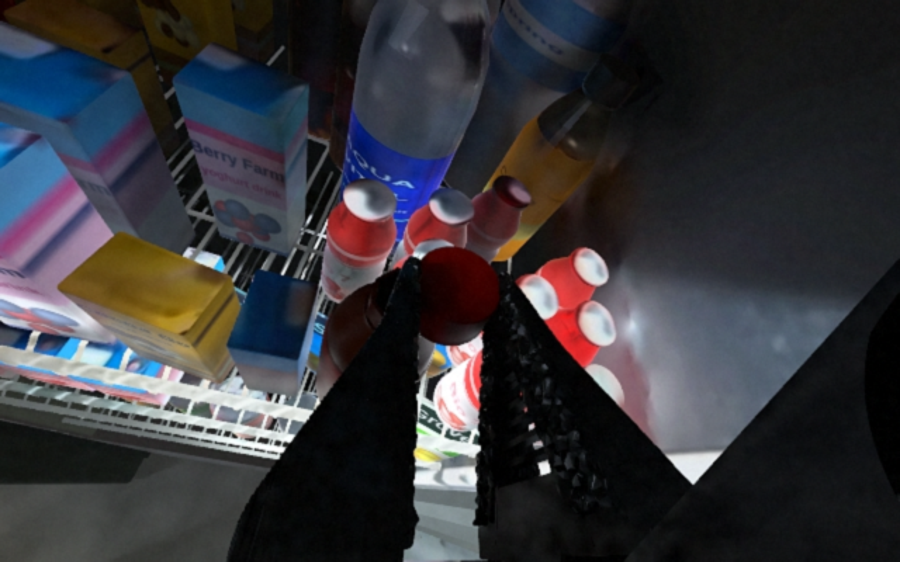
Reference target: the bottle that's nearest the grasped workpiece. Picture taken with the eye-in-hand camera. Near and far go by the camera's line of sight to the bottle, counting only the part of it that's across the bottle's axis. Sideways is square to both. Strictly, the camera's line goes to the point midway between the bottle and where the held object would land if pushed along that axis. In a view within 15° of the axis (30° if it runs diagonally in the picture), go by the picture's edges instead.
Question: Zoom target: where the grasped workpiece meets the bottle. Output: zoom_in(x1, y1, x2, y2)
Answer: zoom_in(300, 180, 520, 400)
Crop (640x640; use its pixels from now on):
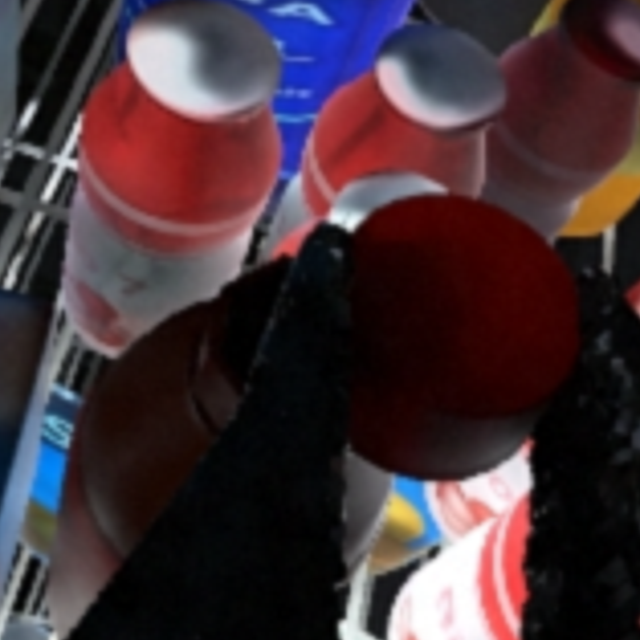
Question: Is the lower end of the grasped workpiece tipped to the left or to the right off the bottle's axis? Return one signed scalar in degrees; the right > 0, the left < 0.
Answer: 5
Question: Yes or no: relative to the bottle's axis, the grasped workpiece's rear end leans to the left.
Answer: Yes
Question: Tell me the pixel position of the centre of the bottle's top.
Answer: (307,338)
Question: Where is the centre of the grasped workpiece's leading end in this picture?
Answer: (426,361)
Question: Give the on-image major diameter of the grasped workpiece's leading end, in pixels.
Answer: 254
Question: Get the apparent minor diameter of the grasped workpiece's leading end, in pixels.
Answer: 215
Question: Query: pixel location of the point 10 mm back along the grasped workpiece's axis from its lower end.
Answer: (449,321)
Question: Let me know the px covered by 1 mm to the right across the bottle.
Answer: 8.2
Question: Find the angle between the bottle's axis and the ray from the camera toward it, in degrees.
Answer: 30
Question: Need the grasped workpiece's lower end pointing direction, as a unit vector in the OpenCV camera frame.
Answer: [-0.28, 0.51, 0.81]
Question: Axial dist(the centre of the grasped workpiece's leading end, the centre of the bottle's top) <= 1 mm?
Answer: No
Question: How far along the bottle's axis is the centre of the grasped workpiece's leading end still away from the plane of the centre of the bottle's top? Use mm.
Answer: 5 mm
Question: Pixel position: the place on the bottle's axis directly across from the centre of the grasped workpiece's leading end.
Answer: (317,322)
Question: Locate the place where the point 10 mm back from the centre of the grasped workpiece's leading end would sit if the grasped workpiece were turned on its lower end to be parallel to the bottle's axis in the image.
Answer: (456,325)
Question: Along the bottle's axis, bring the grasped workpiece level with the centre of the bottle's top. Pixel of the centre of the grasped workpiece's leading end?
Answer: (413,376)
